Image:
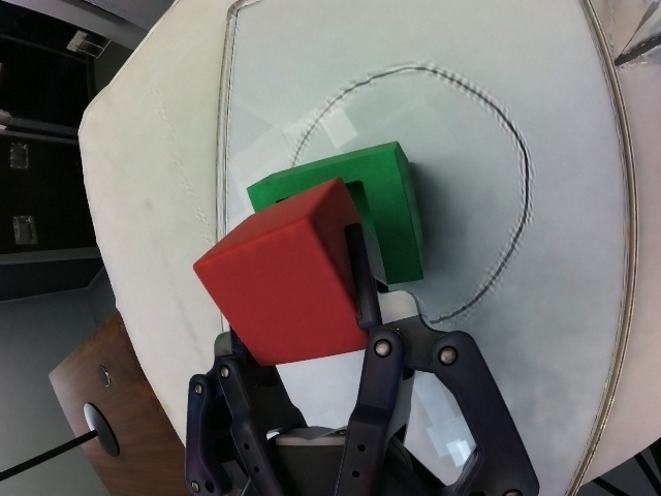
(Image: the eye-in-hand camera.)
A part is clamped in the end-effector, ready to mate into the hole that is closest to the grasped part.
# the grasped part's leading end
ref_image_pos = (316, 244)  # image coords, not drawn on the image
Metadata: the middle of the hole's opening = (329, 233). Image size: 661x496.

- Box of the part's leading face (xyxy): [248, 174, 386, 299]
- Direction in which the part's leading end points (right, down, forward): [0.21, -0.44, 0.87]
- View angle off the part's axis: 30 degrees
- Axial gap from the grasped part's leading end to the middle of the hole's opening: 32 mm
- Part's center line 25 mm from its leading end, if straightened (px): (299, 270)
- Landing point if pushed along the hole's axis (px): (331, 219)

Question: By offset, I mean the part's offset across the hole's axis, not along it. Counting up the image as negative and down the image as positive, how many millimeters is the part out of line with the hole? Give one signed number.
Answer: -9 mm

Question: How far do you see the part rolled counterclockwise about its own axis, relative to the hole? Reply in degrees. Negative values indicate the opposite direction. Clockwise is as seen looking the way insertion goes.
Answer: 9
